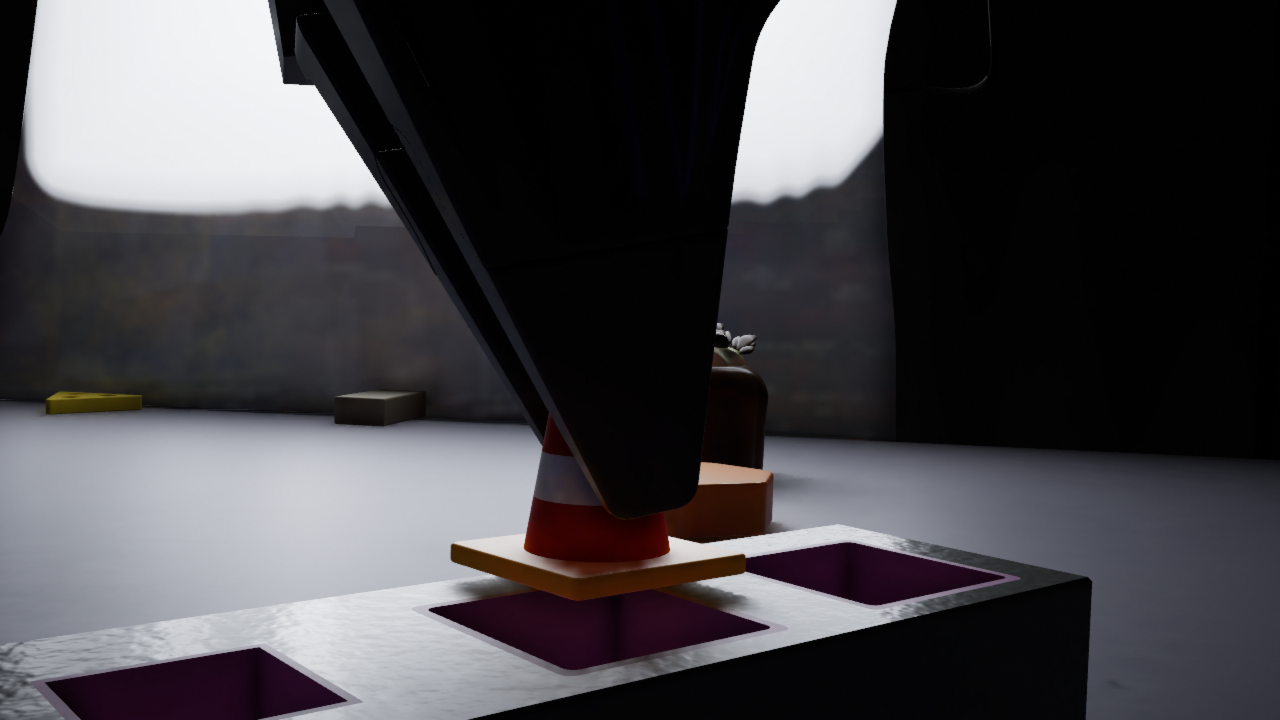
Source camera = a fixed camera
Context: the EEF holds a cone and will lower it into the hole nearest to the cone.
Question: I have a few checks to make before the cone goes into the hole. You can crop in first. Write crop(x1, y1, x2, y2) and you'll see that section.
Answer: crop(210, 90, 840, 720)
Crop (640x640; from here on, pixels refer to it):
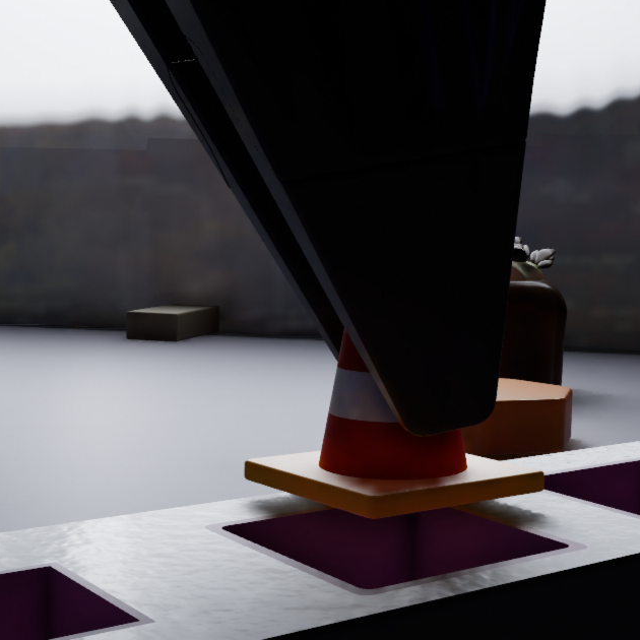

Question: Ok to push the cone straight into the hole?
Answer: Not yet. Shift the cone 16.4 mm to the near side. Then guide it straight in.

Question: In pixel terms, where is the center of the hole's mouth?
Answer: [393, 536]

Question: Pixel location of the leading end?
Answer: [392, 485]

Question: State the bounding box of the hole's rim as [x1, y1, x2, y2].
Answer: [217, 496, 573, 590]

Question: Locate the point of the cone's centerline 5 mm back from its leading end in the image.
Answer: [393, 446]

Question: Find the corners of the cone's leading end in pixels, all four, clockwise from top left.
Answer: [240, 479], [408, 457], [548, 491], [371, 520]

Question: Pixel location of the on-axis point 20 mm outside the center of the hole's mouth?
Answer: [397, 363]

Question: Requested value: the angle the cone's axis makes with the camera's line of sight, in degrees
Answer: 78

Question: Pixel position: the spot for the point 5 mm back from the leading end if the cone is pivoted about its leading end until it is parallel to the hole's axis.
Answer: [393, 446]

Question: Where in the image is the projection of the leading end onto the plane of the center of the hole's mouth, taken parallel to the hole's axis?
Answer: [392, 503]
